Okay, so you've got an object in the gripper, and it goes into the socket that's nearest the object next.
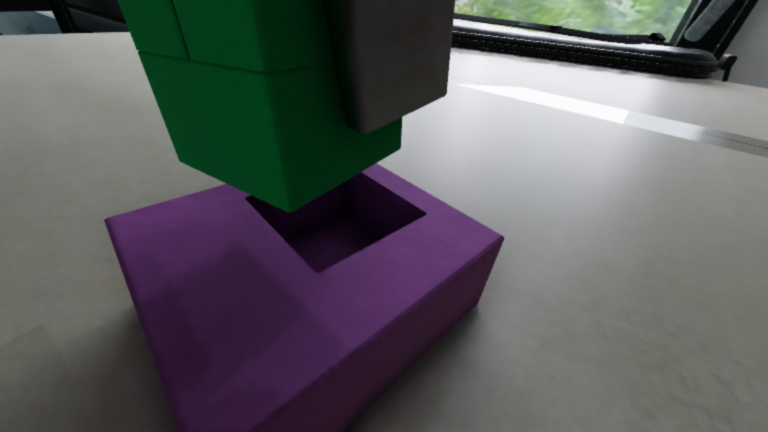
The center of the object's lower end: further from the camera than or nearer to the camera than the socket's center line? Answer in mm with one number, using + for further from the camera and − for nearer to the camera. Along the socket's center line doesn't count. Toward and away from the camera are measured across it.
-5

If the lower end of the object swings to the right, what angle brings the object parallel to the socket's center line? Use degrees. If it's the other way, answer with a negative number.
-3.3

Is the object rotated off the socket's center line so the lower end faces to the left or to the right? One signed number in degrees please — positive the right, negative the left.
3.3

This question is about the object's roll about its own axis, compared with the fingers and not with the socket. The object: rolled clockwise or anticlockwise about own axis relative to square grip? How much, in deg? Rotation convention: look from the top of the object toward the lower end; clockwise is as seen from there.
Anticlockwise, 13.6°

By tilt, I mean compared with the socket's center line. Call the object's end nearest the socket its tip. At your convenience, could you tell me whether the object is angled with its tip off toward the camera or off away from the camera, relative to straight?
Toward

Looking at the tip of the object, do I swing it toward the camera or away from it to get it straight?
Away

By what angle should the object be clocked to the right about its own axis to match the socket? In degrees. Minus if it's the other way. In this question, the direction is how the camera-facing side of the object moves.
-12.8

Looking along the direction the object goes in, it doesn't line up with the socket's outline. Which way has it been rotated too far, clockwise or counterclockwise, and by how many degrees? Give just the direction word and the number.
counterclockwise 12.8

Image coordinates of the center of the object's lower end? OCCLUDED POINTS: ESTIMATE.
(296, 154)

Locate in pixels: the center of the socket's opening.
(336, 205)

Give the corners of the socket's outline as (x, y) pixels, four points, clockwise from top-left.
(243, 197), (348, 164), (428, 213), (316, 273)

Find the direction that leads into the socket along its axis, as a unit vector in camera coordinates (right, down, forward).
[-0.08, 0.80, 0.59]

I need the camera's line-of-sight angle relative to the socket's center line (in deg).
55.4°

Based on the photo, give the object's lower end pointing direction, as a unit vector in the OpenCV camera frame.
[-0.02, 0.83, 0.56]

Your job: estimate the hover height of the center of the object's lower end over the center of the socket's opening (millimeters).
17 mm

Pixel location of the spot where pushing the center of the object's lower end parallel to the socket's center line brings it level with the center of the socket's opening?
(302, 219)

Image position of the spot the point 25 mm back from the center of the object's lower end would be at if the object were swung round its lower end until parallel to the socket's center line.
(283, 10)
